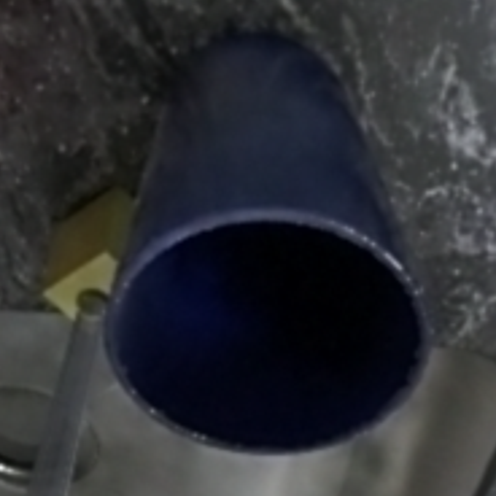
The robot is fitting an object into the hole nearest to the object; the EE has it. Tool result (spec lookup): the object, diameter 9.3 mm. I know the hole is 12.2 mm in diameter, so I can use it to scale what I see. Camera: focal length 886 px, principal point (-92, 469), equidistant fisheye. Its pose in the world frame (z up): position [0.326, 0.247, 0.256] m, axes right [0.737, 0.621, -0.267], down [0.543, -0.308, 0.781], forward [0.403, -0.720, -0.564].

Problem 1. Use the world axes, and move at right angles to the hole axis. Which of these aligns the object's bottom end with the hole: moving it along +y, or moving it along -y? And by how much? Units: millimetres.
1.2 mm +y
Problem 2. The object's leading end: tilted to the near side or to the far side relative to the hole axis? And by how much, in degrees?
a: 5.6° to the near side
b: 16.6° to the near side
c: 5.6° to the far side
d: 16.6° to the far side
d
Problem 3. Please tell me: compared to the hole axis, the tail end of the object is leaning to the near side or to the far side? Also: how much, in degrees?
16.6° to the near side
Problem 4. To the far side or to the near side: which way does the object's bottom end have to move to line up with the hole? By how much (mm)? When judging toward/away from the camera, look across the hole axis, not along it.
1.5 mm to the near side
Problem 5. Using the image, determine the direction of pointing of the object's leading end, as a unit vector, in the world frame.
[0.20, -0.21, -0.96]
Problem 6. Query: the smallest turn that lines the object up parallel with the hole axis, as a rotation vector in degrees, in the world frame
[12, 12, 0]
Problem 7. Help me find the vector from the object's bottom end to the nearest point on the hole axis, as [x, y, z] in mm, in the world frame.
[-0.9, 1.2, 0.0]
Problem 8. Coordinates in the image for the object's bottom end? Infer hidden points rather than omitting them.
(92, 308)
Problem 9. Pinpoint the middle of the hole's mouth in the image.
(93, 302)
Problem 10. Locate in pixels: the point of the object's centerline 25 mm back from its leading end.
(83, 343)
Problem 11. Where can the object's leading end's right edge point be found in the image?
(105, 311)
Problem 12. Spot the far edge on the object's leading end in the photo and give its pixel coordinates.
(89, 321)
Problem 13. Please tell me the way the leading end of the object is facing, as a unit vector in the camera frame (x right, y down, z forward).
[0.27, -0.58, 0.77]
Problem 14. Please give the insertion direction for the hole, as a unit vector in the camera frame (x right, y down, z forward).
[0.27, -0.78, 0.56]
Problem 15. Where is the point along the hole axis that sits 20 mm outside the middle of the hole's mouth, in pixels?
(85, 344)
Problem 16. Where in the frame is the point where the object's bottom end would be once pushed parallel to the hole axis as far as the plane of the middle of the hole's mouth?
(92, 305)
